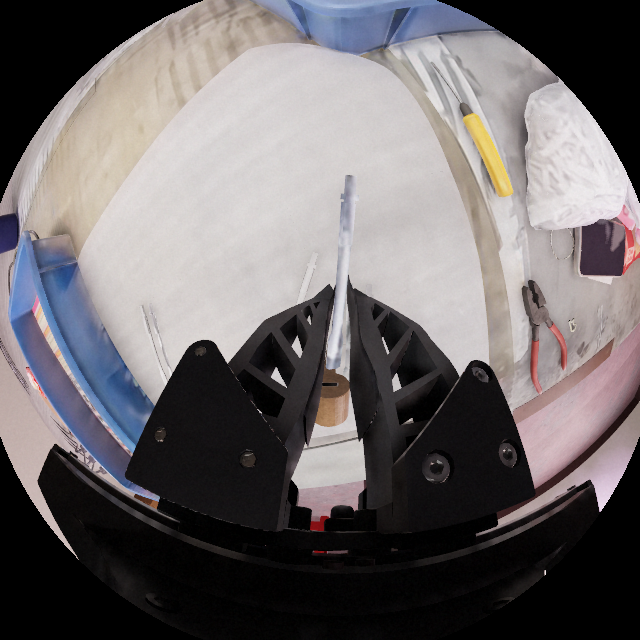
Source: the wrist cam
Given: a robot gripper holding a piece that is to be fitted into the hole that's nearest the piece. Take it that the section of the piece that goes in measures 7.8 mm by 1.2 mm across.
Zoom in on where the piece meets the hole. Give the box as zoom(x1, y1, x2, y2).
zoom(280, 320, 380, 420)
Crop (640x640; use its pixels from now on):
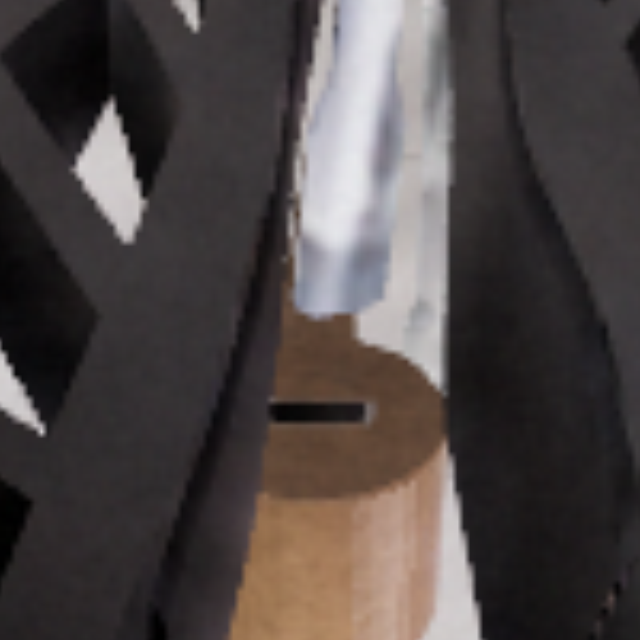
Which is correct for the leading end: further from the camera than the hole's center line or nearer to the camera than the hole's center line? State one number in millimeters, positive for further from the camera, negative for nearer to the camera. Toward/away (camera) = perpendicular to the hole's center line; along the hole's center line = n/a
-3.0
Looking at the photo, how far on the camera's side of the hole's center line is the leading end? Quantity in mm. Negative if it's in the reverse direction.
3.0
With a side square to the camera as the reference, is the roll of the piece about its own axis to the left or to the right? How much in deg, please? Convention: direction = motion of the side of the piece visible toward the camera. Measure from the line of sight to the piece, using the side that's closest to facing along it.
Unclear from this view: probably between 7 degrees right and 36 degrees right. I'd look again from closer, or from another side.
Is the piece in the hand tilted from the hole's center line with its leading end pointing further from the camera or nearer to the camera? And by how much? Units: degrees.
7 degrees further
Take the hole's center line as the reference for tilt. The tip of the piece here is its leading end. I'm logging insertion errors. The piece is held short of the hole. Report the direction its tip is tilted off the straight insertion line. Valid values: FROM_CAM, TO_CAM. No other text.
FROM_CAM
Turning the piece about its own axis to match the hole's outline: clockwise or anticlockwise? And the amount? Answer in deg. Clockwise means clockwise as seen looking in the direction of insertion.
Can't tell exactly from this view: probably between 33 degrees clockwise and 4 degrees clockwise. I'd look again from closer, or from another side.
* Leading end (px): (338,311)
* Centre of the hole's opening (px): (312,412)
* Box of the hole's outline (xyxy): [258, 401, 365, 422]
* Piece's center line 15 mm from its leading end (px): (354,167)
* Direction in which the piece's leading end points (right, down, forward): [-0.05, 0.87, 0.49]
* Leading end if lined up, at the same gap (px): (311,292)
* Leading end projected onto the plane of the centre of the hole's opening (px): (337,433)
